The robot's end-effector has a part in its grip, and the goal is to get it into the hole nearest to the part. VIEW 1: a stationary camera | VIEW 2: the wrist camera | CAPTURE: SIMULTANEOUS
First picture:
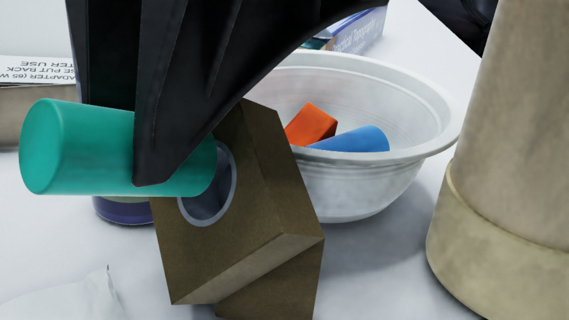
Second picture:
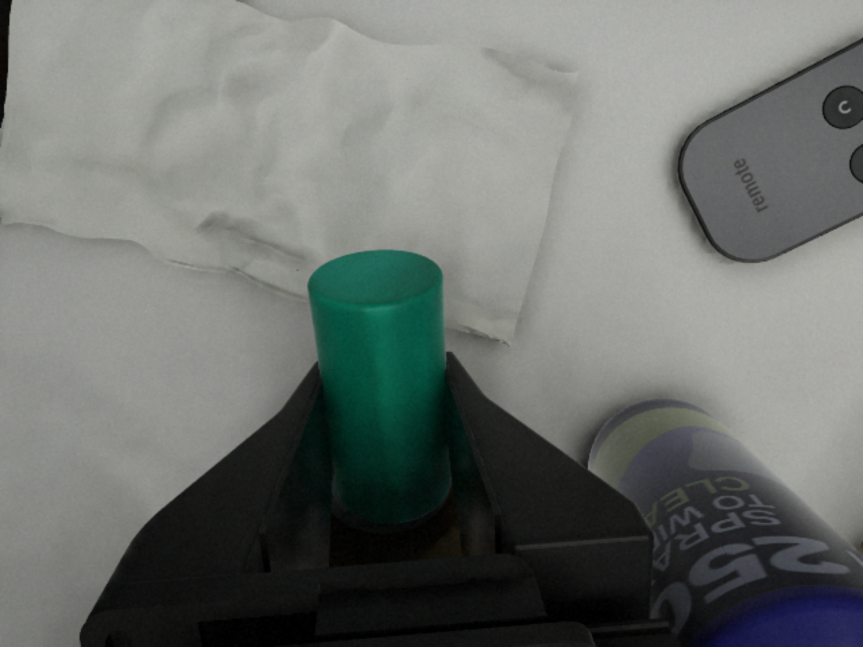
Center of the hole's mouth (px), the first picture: (204, 182)
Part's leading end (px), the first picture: (193, 159)
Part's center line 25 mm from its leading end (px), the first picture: (137, 154)
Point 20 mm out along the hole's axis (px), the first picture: (164, 174)
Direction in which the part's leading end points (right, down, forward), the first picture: [0.65, 0.06, 0.76]
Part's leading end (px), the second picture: (394, 483)
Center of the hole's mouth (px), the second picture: (387, 480)
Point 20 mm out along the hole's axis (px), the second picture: (382, 427)
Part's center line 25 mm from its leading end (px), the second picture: (386, 405)
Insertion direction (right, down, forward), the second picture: [0.02, 0.81, 0.59]
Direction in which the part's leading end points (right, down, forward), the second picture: [0.05, 0.87, 0.49]
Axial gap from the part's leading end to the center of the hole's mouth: 7 mm
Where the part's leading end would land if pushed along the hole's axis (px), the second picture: (395, 502)
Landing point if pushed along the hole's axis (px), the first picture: (207, 162)
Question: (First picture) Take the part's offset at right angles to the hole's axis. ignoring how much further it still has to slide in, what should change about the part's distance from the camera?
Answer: make it closer
